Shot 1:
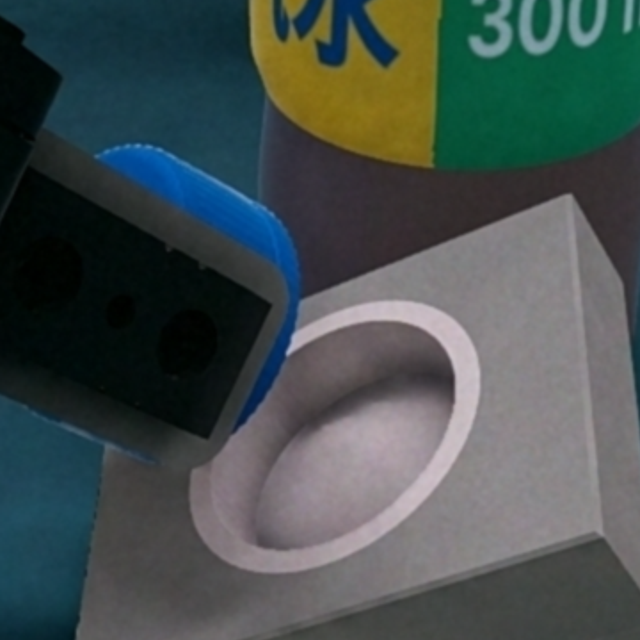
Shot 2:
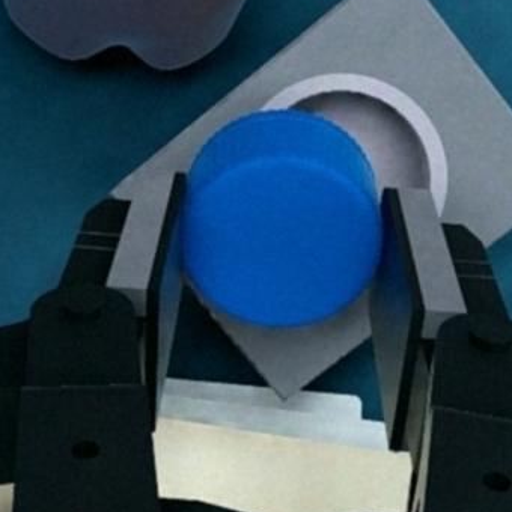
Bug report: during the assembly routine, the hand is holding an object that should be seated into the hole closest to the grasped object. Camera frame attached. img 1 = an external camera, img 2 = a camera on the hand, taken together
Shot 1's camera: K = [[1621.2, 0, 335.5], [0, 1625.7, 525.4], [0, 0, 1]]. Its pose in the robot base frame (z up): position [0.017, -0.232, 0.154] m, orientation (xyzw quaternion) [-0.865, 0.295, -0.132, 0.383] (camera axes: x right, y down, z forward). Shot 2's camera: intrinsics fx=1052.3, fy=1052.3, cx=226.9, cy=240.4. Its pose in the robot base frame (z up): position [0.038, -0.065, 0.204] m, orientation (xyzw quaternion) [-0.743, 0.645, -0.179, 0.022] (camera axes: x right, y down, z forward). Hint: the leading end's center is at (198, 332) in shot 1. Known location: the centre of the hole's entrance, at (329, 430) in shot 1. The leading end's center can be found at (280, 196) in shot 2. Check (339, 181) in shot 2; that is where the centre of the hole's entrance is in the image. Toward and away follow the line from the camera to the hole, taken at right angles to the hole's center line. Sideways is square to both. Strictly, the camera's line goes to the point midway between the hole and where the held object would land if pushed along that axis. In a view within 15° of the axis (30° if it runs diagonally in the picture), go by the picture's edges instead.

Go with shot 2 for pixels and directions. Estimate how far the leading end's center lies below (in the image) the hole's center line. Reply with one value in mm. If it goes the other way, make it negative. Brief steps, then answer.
Leading end at (280, 196), hole at (339, 181)
Gap along the axis ≈ 15.0 mm
Pushed straight in, it lands at (279, 184)
Its miss has a component of 2.4 px toward the bottom of the picture
Scale that way ≈ 5.63 px/mm
Offset = 2.4 / 5.63 = 0.4 mm
Answer: 0.4
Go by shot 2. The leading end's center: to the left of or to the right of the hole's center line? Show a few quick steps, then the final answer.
Leading end at (280, 196), hole at (339, 181)
Gap along the axis ≈ 15.0 mm
Pushed straight in, it lands at (279, 184)
Its miss has a component of 59.6 px to the left
Scale that way ≈ 5.69 px/mm
Offset = 59.6 / 5.69 = 10.5 mm
Answer: left
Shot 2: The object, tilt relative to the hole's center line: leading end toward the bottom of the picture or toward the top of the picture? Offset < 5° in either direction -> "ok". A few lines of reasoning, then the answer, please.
Leading end at (280, 196)
10 mm back along its center line: (280, 226)
If it were straight, that would be at (281, 206)
The difference has a component of 20.9 px toward the bottom of the picture
At about 6.42 px/mm, that's 20.9 / 6.42 = 3.3 mm
Its back end leans asin(3.3 / 10) = 19° that way, so its leading end points toward the top of the picture
Answer: up
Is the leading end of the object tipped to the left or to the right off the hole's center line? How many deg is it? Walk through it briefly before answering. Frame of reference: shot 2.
Leading end at (280, 196)
10 mm back along its center line: (280, 226)
If it were straight, that would be at (281, 206)
The difference has a component of 0.0 px to the left
At about 6.52 px/mm, that's 0.0 / 6.52 = 0.0 mm
Its back end leans asin(0.0 / 10) = 0° that way
Answer: 0°
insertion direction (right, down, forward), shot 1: [0.49, 0.55, 0.67]
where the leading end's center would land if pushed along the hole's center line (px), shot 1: (268, 412)
